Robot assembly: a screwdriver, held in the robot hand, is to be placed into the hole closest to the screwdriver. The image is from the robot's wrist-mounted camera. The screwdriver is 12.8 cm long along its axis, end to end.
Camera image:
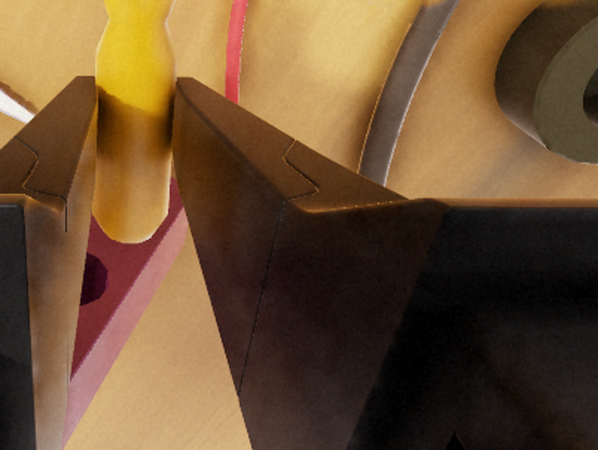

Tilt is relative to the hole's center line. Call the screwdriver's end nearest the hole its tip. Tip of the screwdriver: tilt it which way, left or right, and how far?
5° to the left
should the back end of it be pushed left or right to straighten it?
right
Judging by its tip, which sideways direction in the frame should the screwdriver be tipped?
Left
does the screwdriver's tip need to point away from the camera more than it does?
yes
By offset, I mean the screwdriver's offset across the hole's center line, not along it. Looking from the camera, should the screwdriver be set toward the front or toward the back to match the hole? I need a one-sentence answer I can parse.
It should be set toward the back.
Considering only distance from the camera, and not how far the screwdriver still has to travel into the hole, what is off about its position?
It is too close to the camera
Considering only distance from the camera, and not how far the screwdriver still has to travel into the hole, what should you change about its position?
Move it farther from the camera
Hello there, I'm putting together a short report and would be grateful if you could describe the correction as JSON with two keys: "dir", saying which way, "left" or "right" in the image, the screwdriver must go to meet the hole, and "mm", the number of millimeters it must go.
{"dir": "left", "mm": 11.9}
